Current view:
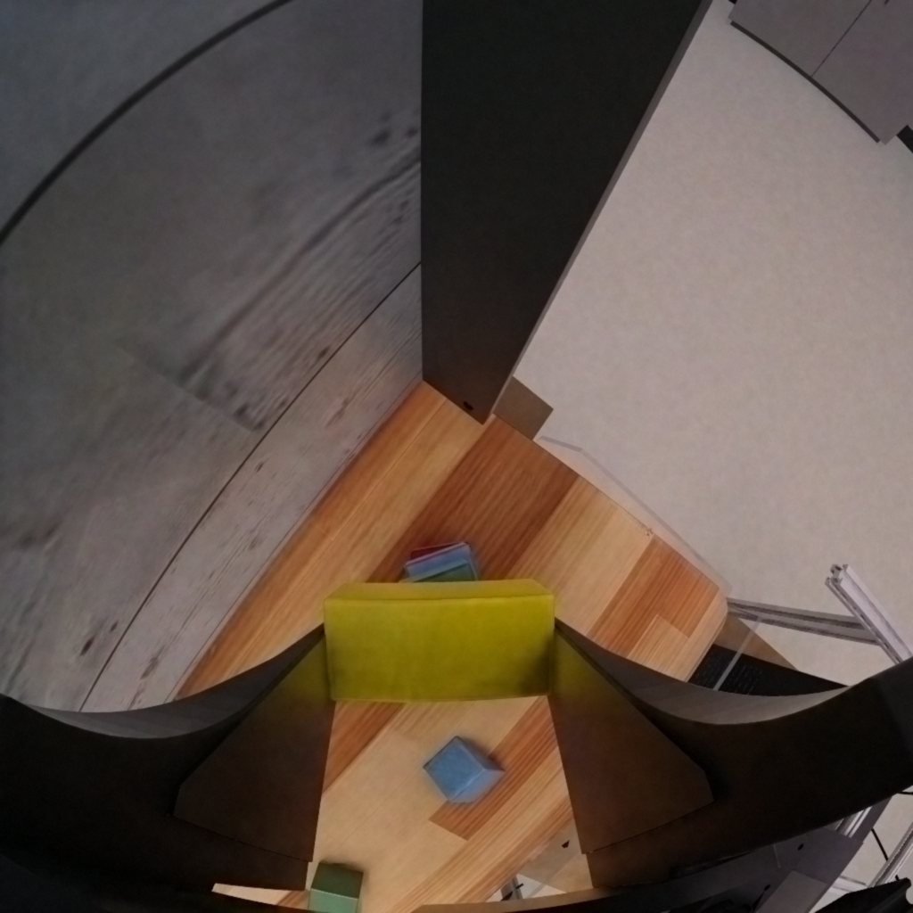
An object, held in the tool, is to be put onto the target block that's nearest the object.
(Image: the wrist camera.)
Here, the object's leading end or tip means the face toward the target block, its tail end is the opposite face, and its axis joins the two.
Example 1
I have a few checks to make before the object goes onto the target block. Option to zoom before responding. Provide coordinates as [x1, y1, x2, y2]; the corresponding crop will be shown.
[320, 440, 600, 720]
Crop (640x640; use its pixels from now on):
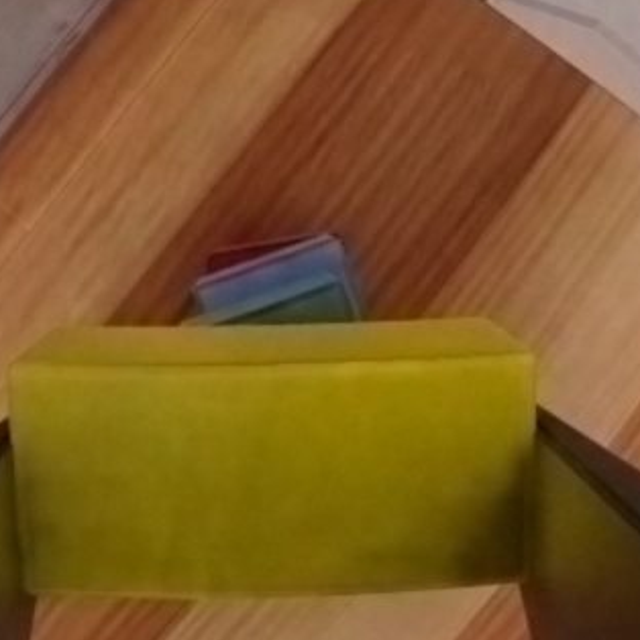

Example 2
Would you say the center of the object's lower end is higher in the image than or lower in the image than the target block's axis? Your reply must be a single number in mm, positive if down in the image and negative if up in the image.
0.5

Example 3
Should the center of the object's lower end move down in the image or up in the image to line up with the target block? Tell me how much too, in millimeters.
up, 0.5 mm

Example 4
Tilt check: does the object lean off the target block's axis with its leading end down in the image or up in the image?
up

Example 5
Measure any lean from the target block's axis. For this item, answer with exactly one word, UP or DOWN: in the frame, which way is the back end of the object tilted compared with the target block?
DOWN

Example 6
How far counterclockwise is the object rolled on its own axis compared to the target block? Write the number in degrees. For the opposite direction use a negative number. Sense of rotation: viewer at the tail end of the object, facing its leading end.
-19
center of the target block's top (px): [286, 395]
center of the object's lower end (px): [273, 425]
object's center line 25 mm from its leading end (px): [274, 477]
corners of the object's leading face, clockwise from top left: [52, 324], [488, 315], [489, 510], [63, 520]
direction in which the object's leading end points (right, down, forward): [-0.04, 0.11, 0.99]
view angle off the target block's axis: 10 degrees
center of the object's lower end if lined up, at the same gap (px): [293, 421]
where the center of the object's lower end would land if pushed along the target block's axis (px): [269, 398]
